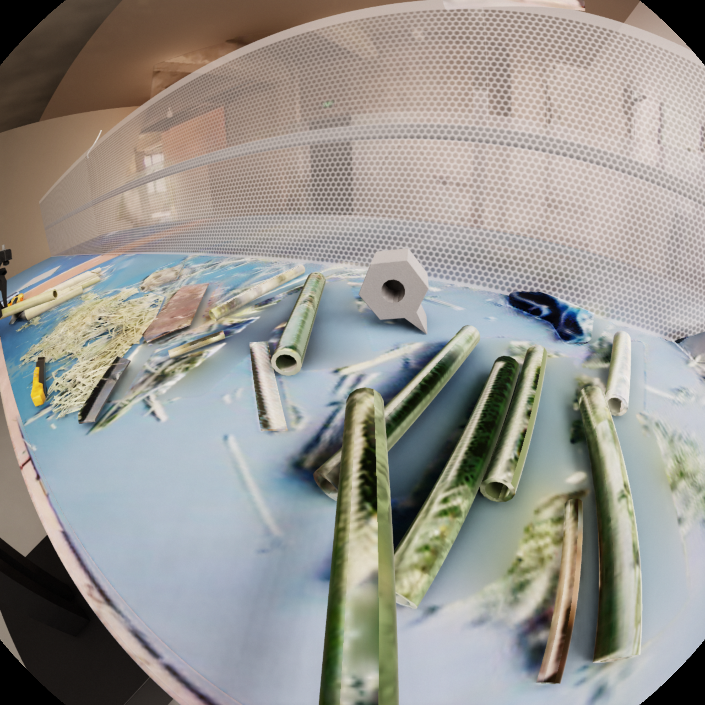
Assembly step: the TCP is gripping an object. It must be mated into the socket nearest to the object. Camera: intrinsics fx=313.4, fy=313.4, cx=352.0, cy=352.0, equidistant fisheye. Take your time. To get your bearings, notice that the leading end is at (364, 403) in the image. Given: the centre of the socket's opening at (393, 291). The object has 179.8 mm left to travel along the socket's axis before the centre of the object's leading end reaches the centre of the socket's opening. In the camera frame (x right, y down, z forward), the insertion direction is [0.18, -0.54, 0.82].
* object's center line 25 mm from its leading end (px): (364, 428)
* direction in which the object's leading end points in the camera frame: [0.03, -0.44, 0.90]
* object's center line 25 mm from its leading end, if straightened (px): (358, 432)
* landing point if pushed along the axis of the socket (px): (388, 295)
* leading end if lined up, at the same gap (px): (372, 398)
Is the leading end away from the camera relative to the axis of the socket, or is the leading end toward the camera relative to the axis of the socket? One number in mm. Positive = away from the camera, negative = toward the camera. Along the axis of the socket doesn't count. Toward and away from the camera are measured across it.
5.7
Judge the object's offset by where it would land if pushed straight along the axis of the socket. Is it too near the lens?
No
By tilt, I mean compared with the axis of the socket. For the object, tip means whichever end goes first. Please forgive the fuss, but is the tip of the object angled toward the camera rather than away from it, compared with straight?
No
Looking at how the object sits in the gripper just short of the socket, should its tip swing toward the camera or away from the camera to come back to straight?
Its tip should swing 8° toward the camera.
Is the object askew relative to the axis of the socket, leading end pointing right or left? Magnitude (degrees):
8 deg left
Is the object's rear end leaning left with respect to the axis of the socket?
no
